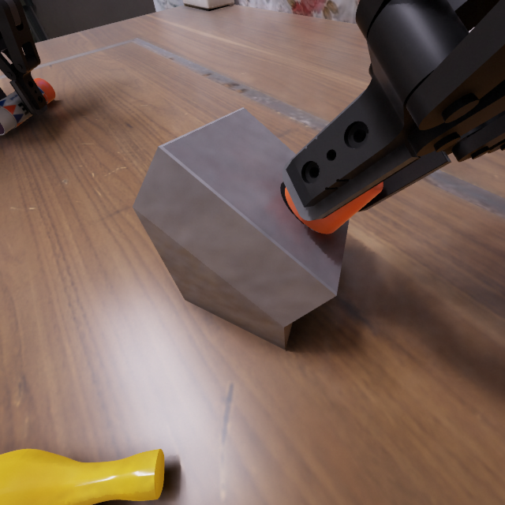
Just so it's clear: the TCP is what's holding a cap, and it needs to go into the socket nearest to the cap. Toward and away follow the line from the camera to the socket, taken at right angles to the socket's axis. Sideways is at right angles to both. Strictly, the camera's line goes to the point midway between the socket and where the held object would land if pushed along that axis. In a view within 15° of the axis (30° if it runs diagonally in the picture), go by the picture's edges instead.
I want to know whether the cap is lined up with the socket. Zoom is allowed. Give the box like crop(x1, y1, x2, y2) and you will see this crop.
crop(240, 160, 350, 270)
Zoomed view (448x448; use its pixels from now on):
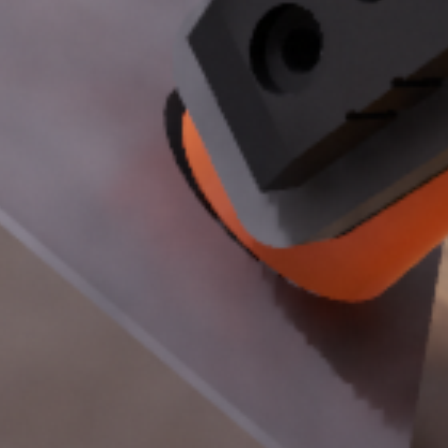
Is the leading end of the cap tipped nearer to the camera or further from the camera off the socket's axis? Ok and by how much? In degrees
3 deg further
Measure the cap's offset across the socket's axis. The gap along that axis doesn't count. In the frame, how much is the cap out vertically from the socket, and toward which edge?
2 mm, toward the bottom edge
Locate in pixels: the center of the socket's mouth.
(274, 185)
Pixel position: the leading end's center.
(291, 191)
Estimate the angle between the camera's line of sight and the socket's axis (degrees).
65
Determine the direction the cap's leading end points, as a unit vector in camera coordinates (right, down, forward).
[-0.51, 0.53, 0.68]
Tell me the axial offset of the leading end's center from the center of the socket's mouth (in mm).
1
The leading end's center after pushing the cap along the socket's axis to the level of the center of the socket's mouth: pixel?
(282, 199)
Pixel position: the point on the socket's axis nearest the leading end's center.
(283, 177)
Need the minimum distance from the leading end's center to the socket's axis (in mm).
2
